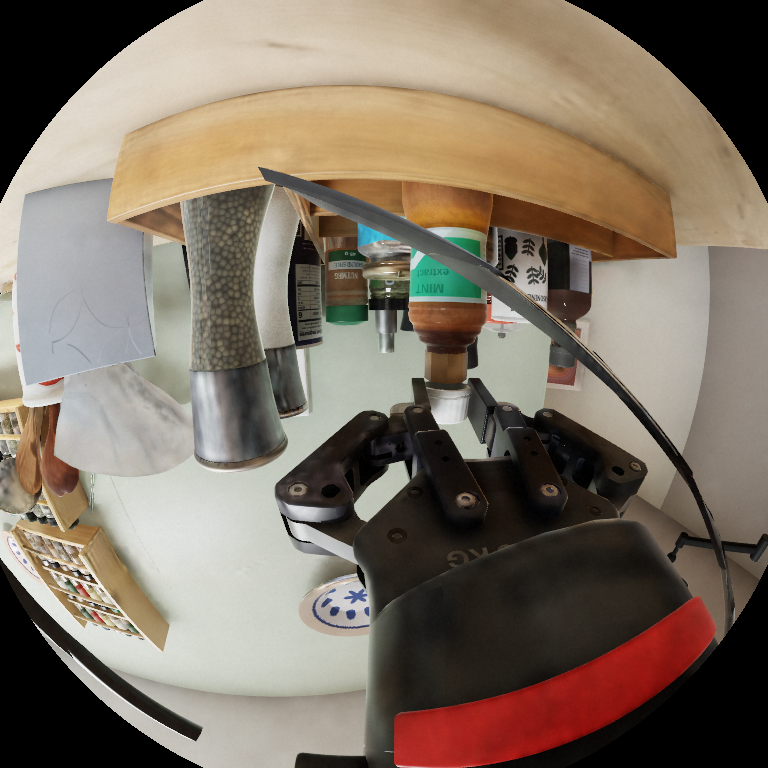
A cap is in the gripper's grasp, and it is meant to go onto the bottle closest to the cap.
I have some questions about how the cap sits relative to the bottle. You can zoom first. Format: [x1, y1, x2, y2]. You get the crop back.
[410, 320, 510, 420]
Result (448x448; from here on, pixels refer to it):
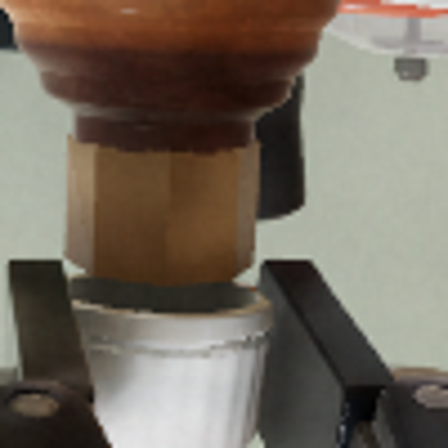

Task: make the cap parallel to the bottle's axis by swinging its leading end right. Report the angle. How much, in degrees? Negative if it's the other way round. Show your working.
Leading end at (158, 291)
10 mm back along its center line: (154, 367)
If it were straight, that would be at (154, 365)
The difference has a component of 0.3 px left
At about 7.66 px/mm, that's 0.3 / 7.66 = 0.0 mm
Its back end leans asin(0.0 / 10) = 0° that way
Answer: 0

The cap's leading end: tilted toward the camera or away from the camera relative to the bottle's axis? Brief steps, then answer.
Leading end at (158, 291)
10 mm back along its center line: (154, 367)
If it were straight, that would be at (154, 365)
The difference has a component of 1.5 px toward the camera
At about 2.42 px/mm, that's 1.5 / 2.42 = 0.6 mm
Its back end leans asin(0.6 / 10) = 3° that way, so its leading end points away from the camera
Answer: Away

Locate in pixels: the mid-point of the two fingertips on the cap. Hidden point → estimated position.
(152, 328)

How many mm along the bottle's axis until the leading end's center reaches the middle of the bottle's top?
3.1 mm

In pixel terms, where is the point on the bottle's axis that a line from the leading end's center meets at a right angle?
(158, 284)

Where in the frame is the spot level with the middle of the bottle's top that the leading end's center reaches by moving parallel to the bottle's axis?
(159, 267)
